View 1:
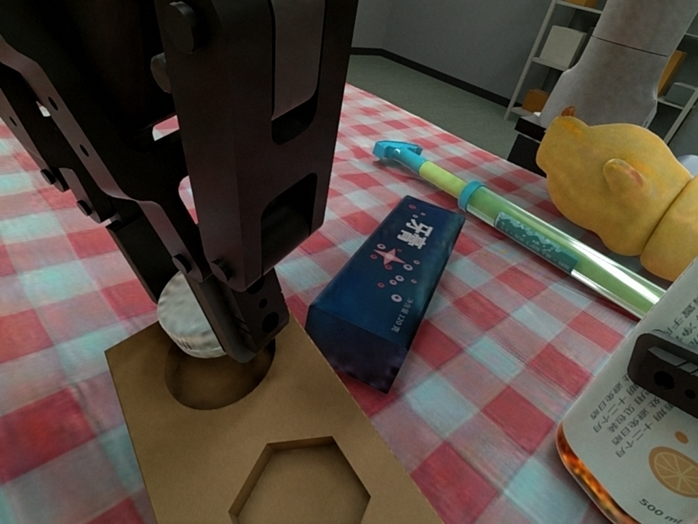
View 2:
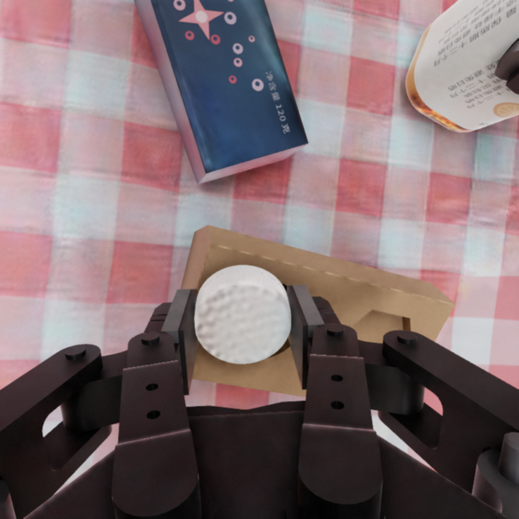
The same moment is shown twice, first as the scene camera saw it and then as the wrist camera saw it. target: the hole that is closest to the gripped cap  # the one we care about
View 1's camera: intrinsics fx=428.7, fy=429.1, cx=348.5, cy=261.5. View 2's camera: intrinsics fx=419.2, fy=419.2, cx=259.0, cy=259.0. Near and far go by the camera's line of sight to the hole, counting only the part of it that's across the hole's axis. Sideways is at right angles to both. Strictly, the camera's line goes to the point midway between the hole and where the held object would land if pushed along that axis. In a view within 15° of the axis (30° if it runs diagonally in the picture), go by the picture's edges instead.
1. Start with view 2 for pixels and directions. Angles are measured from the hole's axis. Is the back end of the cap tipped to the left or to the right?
left
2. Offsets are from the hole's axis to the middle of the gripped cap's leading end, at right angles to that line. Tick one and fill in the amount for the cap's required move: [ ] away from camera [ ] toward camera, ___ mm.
Away from camera, 12.0 mm
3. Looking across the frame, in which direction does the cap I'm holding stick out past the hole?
To the left.
